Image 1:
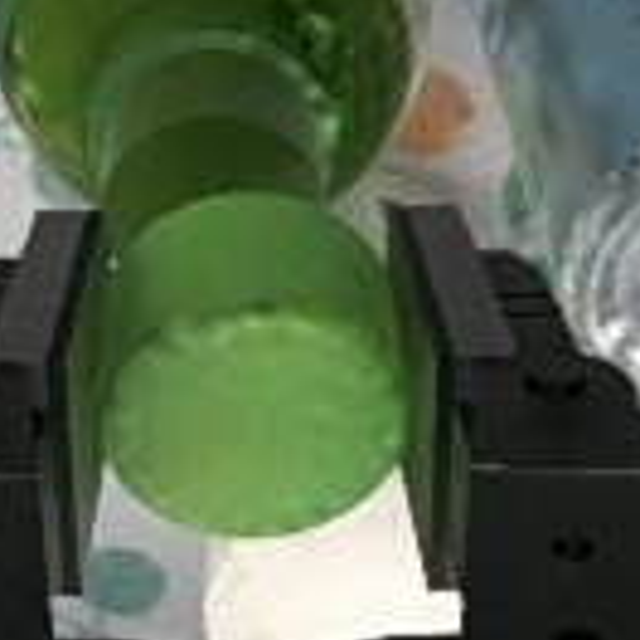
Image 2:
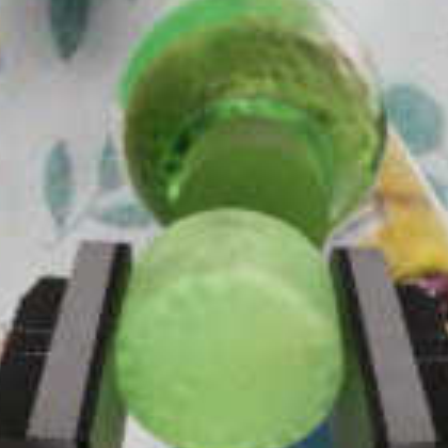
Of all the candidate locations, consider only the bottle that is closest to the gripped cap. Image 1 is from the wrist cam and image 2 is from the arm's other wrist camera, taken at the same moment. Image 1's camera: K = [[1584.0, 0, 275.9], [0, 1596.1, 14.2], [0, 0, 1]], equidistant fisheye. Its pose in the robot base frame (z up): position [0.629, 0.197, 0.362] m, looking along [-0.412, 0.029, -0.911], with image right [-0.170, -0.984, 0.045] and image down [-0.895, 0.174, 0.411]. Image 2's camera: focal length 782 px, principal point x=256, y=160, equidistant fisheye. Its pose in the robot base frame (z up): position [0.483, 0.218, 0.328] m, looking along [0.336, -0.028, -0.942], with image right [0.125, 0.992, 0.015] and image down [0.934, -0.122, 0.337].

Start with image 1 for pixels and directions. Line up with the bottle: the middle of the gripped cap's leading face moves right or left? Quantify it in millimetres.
left, 3.2 mm
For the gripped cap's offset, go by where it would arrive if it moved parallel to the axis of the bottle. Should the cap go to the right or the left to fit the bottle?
It should go to the left.
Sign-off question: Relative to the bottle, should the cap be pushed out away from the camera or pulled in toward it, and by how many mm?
Out away from the camera, 2.7 mm
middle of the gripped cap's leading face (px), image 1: x=247, y=316
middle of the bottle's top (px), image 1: x=214, y=218
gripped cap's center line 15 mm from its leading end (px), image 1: x=254, y=411
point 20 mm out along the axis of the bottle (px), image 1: x=216, y=320
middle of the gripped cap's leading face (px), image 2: x=231, y=303
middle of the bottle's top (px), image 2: x=252, y=219
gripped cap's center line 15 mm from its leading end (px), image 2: x=228, y=362
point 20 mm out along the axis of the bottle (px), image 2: x=253, y=276
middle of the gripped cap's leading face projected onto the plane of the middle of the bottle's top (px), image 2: x=233, y=233
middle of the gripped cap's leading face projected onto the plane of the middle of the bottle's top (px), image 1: x=241, y=196
